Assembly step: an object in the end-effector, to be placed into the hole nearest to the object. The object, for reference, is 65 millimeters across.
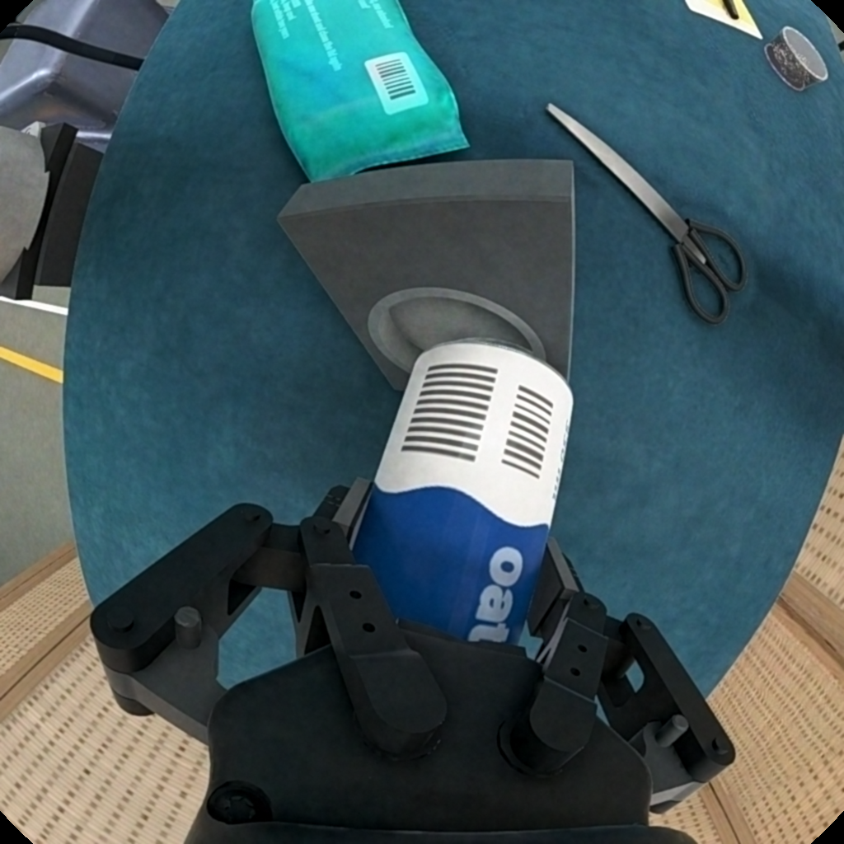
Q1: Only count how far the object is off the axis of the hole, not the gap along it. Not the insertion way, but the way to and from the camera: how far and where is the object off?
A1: 1.7 mm too far from the camera

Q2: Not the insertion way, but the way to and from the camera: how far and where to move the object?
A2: 1.7 mm closer to the camera

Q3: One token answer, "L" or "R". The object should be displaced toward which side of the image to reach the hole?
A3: L

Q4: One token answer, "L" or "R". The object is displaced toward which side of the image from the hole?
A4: R
